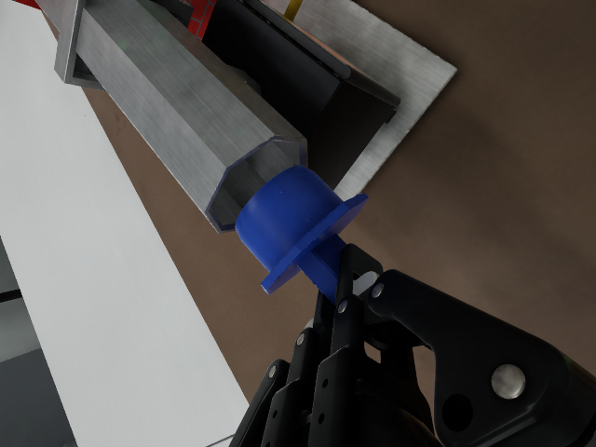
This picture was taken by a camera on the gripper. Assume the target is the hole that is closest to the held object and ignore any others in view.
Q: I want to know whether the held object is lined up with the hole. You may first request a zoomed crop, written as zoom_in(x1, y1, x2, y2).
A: zoom_in(140, 140, 370, 370)
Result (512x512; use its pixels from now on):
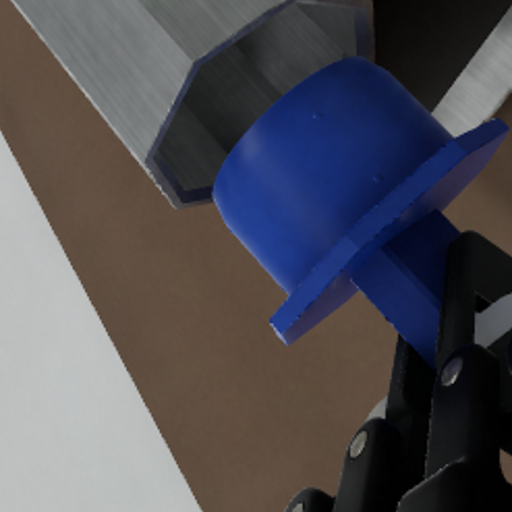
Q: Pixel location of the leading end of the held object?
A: (293, 133)
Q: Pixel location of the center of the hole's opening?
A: (272, 108)
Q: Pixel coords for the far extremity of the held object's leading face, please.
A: (311, 153)
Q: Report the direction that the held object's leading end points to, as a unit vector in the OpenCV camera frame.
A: [-0.68, -0.71, 0.19]
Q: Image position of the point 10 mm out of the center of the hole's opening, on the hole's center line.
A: (300, 139)
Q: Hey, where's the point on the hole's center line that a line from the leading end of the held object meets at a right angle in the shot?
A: (285, 122)
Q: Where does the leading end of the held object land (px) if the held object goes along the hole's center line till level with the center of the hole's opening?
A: (280, 119)
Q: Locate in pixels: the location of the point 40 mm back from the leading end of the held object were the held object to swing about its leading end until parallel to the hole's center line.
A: (414, 264)
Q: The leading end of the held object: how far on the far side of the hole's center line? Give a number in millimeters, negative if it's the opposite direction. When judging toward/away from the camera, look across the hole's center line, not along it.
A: +6.0
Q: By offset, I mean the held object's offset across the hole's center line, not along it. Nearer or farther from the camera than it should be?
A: farther
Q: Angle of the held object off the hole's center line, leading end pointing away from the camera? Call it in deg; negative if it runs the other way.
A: -9
